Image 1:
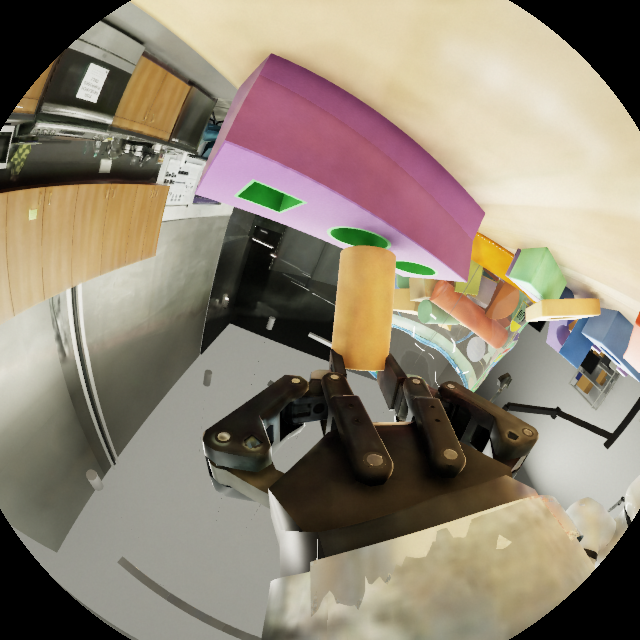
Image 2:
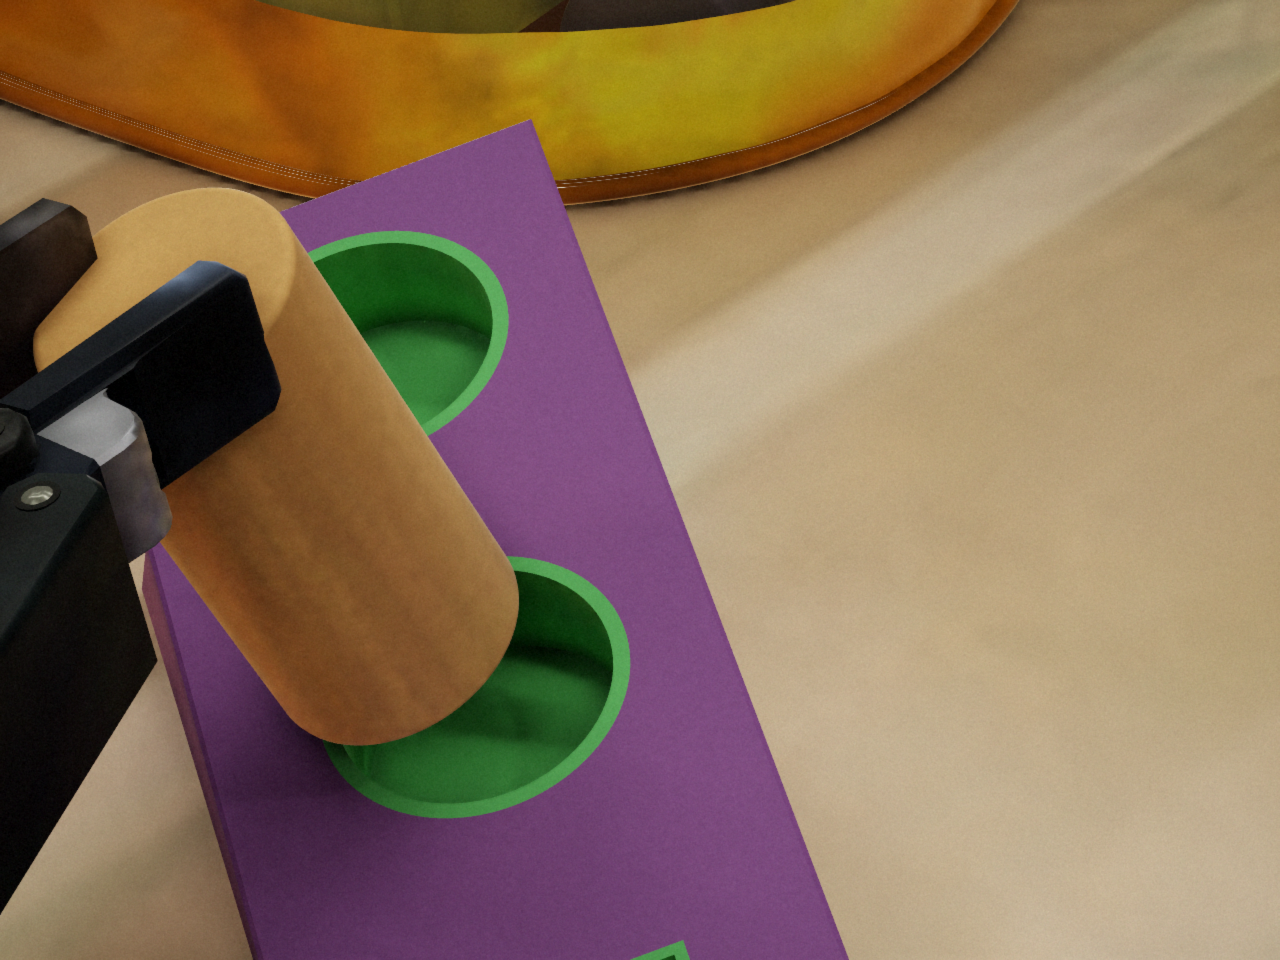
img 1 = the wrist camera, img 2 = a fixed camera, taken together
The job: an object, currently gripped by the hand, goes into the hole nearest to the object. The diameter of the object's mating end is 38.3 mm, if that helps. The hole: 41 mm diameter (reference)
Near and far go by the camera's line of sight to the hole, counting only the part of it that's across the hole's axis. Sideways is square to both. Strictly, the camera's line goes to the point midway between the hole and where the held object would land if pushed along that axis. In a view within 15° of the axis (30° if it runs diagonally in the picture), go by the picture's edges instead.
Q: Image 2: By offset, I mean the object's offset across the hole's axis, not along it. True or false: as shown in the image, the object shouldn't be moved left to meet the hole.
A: True

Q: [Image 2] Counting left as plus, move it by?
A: -7.0 mm

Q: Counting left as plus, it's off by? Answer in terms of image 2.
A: 7.0 mm

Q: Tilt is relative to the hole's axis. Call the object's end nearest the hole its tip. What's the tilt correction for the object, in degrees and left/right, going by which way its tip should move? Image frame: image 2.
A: 8° left

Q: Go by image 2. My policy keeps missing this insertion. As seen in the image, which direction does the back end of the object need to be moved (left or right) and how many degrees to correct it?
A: Right, 8 degrees

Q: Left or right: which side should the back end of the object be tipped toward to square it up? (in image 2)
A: Right

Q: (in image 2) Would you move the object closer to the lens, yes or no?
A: Yes

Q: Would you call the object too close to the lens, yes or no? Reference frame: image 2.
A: No

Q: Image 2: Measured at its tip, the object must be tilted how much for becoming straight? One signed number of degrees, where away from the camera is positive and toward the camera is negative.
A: +4°
